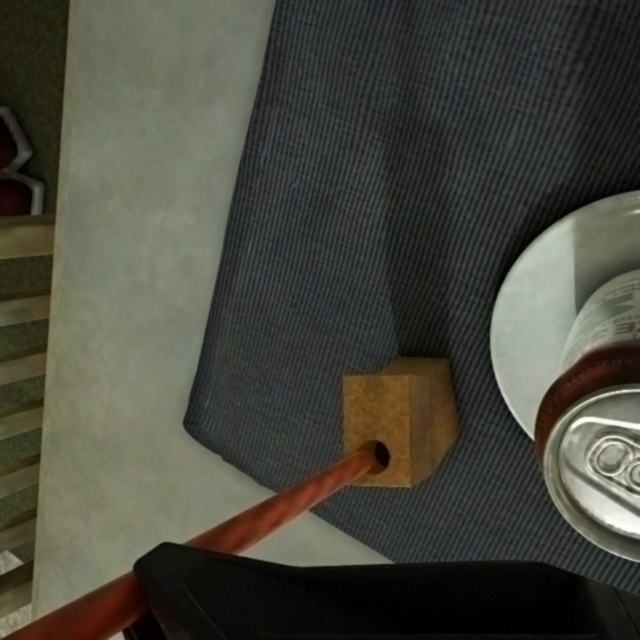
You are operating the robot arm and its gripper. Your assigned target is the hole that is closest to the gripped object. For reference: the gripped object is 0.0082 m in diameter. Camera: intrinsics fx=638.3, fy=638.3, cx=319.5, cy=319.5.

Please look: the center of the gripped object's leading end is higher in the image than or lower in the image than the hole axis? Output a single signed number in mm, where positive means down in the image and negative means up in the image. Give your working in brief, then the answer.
Leading end at (362, 461), hole at (372, 457)
Gap along the axis ≈ 7.9 mm
Pushed straight in, it lands at (367, 459)
Its miss has a component of 2.6 px down in the image
Scale that way ≈ 2.49 px/mm
Offset = 2.6 / 2.49 = 1.0 mm
Answer: 1.0
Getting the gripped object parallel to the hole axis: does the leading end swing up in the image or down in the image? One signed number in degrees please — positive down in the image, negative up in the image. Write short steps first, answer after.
Leading end at (362, 461)
50 mm back along its center line: (318, 486)
If it were straight, that would be at (324, 473)
The difference has a component of 14.0 px down in the image
At about 3.16 px/mm, that's 14.0 / 3.16 = 4.4 mm
Its back end leans asin(4.4 / 50) = 5° that way, so its leading end points up in the image
Answer: 5
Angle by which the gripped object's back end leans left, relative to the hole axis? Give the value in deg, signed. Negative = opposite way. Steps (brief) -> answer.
Leading end at (362, 461)
50 mm back along its center line: (318, 486)
If it were straight, that would be at (324, 473)
The difference has a component of 5.5 px left
At about 2.93 px/mm, that's 5.5 / 2.93 = 1.9 mm
Its back end leans asin(1.9 / 50) = 2° that way, so its leading end points right
Answer: 2
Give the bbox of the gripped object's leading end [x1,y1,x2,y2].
[353, 450, 373, 471]
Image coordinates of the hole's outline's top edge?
(372, 439)
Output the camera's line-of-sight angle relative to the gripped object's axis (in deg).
19 degrees
